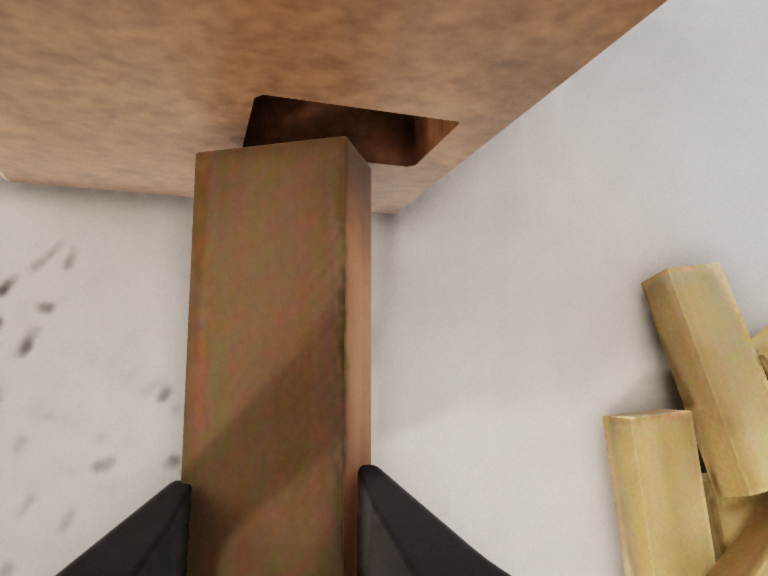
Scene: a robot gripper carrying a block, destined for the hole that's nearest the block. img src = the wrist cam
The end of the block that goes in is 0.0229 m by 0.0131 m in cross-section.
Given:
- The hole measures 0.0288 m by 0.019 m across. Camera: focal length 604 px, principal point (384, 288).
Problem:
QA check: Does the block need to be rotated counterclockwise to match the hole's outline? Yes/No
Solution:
No
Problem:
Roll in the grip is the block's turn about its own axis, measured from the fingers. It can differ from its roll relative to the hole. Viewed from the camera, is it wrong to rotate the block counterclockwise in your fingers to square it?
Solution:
Yes
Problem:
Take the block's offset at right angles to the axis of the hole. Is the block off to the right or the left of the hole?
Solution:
It's off to the left.
